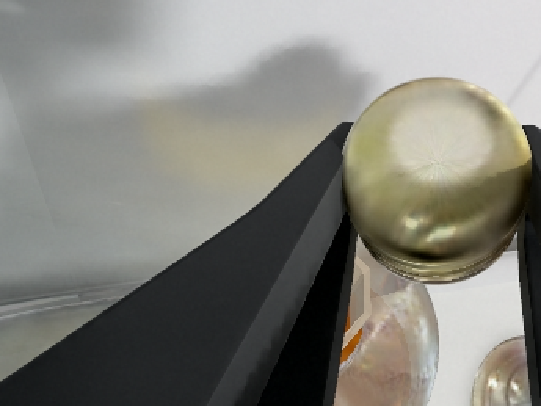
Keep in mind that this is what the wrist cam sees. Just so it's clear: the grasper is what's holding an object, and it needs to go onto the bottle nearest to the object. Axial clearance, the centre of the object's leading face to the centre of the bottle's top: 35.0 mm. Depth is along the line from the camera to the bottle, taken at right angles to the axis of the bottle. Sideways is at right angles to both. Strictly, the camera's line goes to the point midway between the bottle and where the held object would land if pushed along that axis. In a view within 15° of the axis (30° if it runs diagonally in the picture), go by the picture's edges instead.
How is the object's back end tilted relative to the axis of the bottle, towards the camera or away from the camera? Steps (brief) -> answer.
Leading end at (438, 195)
10 mm back along its center line: (439, 180)
If it were straight, that would be at (456, 169)
The difference has a component of 16.5 px towards the camera
At about 5.59 px/mm, that's 16.5 / 5.59 = 3.0 mm
Its back end leans asin(3.0 / 10) = 17° that way, so its leading end points away from the camera
So: Towards

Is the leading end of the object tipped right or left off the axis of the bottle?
Right

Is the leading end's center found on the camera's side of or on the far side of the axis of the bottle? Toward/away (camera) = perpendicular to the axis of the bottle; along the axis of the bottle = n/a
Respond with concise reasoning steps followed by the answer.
Leading end at (438, 195), bottle at (315, 293)
Gap along the axis ≈ 35.0 mm
Pushed straight on, it lands at (389, 264)
Its miss has a component of 63.6 px away from the camera
Scale that way ≈ 5.03 px/mm
Offset = 63.6 / 5.03 = 12.6 mm
So: Far side
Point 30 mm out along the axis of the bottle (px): (343, 237)
